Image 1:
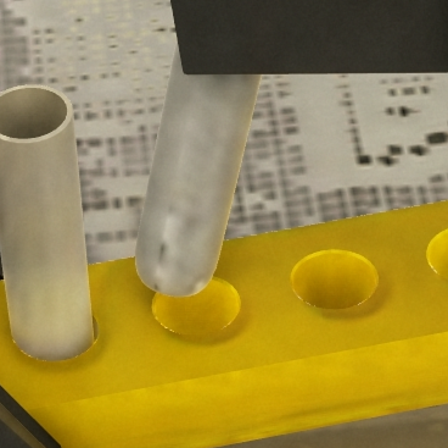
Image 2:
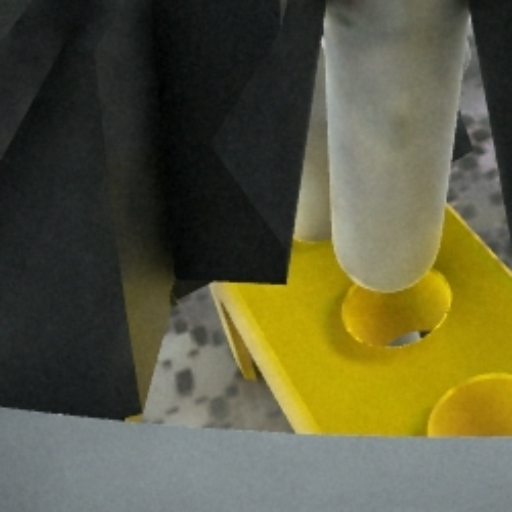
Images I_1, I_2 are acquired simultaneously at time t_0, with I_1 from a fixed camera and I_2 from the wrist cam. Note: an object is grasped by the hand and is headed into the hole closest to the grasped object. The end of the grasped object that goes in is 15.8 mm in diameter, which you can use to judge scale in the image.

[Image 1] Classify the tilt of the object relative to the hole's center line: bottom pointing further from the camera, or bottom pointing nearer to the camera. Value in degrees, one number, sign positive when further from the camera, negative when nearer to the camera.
-11

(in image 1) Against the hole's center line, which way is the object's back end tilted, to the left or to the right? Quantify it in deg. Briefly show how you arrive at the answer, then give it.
Bottom at [170, 282]
30 mm back along its center line: [200, 146]
If it were straight, that would be at [162, 161]
The difference has a component of 38.1 px to the right
At about 5.44 px/mm, that's 38.1 / 5.44 = 7.0 mm
Its back end leans asin(7.0 / 30) = 13° that way, so its bottom points to the left
So: 13 degrees right

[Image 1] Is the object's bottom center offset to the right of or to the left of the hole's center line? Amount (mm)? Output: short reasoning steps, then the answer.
Bottom at [170, 282], hole at [196, 304]
Gap along the axis ≈ 5.1 mm
Pushed straight in, it lands at [171, 302]
Its miss has a component of 24.3 px to the left
Scale that way ≈ 5.24 px/mm
Offset = 24.3 / 5.24 = 4.6 mm
So: 4.6 mm left

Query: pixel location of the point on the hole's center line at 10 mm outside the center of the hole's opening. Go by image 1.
[194, 265]

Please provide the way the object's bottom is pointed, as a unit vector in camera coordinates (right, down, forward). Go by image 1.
[-0.18, 0.85, 0.50]

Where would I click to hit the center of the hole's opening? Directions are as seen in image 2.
[396, 303]

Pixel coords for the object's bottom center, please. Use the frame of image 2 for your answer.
[385, 259]

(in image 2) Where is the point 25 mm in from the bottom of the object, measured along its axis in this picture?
[390, 158]

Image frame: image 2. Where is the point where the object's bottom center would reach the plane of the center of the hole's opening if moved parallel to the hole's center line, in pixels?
[392, 280]

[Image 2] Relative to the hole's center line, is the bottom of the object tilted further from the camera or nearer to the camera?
further

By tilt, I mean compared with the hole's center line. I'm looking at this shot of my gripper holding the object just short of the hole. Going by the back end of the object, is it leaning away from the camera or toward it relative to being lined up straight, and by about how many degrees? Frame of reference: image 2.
Toward the camera, 13°
